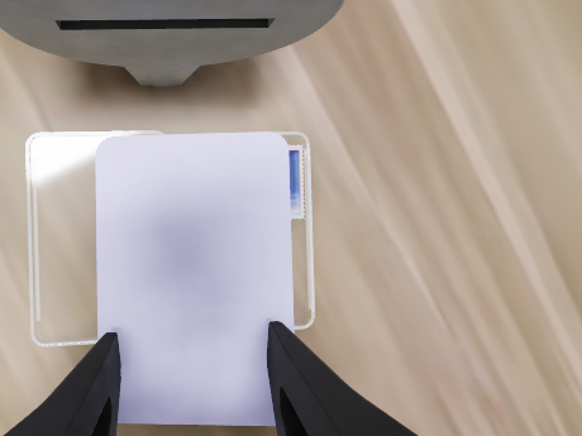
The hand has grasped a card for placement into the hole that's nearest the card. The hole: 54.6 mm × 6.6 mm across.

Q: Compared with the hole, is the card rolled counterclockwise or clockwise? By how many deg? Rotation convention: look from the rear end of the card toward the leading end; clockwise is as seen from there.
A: 6° counterclockwise

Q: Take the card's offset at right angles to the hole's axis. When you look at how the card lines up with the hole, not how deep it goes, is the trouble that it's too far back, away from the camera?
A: Yes

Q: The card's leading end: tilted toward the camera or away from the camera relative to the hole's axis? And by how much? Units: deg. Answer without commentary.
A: 2° away

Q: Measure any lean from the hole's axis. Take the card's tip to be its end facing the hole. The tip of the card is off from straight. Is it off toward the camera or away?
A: away

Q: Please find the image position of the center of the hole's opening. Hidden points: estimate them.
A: (165, 24)

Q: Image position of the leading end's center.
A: (190, 134)

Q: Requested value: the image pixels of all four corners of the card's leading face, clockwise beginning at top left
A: (100, 136), (282, 131), (279, 133), (103, 138)

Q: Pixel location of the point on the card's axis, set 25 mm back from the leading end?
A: (192, 227)

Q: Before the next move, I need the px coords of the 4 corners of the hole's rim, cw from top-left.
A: (54, 20), (275, 18), (268, 27), (60, 30)

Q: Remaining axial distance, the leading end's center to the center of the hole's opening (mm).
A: 27.6 mm

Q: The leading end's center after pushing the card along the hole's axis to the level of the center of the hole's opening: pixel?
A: (187, 32)
